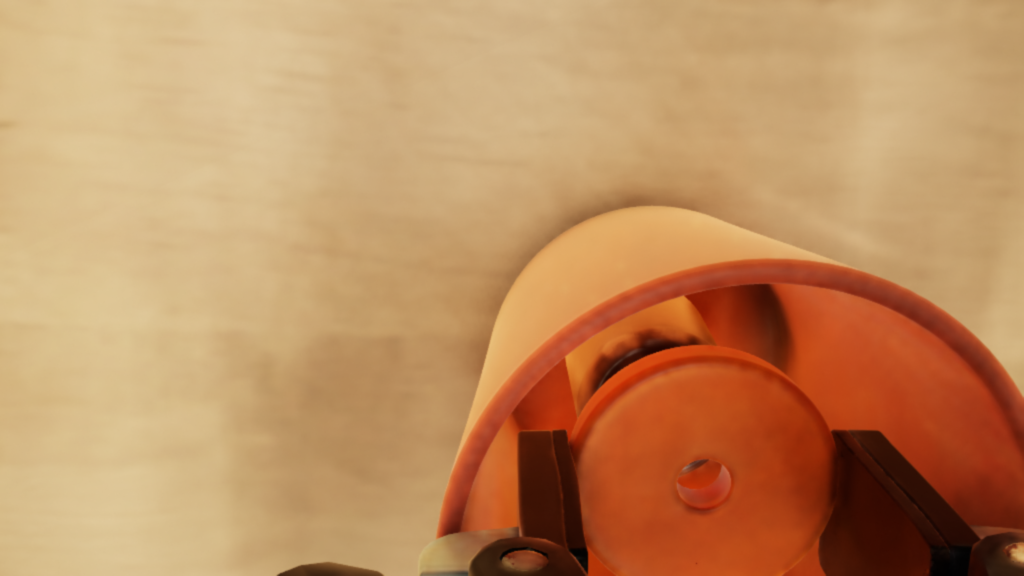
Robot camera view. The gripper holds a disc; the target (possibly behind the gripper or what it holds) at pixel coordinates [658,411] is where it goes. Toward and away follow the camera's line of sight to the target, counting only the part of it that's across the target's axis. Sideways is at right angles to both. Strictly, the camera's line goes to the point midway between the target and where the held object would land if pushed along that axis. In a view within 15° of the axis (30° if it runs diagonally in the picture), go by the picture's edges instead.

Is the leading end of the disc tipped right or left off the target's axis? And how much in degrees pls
left, 1 degree
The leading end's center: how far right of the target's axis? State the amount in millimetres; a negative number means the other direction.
2.0
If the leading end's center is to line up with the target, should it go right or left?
left
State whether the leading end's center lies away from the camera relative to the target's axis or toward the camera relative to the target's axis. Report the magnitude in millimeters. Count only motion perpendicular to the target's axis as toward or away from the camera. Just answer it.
toward, 2.3 mm
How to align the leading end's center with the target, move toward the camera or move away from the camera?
away
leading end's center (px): (694, 463)
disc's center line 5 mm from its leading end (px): (701, 477)
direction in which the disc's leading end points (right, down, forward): [-0.04, -0.25, 0.97]
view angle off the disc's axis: 25 degrees
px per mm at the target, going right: 6.0
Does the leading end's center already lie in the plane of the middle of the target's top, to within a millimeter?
no
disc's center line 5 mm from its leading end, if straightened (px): (701, 478)
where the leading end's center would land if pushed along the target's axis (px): (665, 395)
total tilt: 2 degrees
